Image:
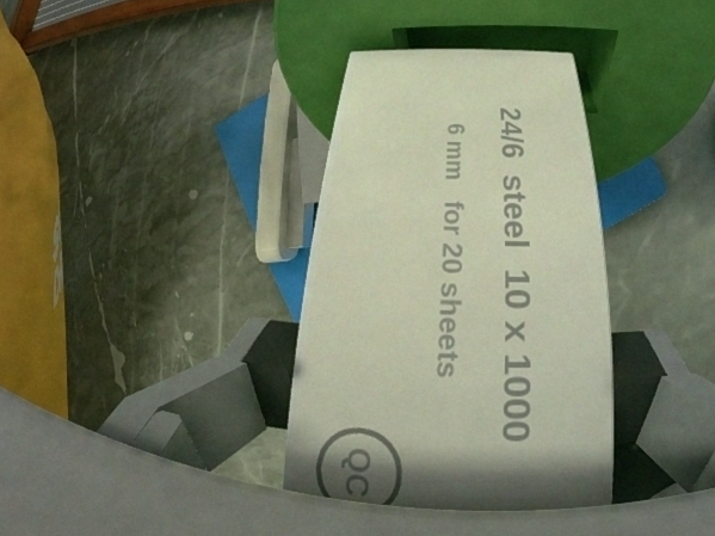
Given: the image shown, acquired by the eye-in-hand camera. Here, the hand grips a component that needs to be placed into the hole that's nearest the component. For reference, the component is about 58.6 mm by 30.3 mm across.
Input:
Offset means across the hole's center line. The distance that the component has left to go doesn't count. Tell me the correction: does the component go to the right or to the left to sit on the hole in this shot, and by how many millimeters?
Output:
To the right, 12.5 millimeters
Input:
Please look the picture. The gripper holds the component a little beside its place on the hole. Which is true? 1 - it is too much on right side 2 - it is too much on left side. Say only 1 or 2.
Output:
2
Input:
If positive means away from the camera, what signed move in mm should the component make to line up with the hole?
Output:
-3.5 mm
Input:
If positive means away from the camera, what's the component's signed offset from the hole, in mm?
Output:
+3.5 mm
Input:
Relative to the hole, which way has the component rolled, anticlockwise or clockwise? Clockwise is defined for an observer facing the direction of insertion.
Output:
Clockwise
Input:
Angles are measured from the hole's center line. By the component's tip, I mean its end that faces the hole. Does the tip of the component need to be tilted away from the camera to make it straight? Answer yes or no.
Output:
yes
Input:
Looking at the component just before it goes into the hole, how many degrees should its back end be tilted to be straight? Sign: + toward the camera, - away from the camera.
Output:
+6.2°
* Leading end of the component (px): (461, 87)
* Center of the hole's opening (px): (505, 71)
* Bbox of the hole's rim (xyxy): [391, 28, 618, 113]
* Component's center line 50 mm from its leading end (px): (458, 254)
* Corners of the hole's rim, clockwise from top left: (391, 28), (618, 30), (598, 113), (406, 112)
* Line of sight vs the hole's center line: 39.7 deg
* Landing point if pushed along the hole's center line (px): (461, 81)
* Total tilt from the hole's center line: 6.2 deg
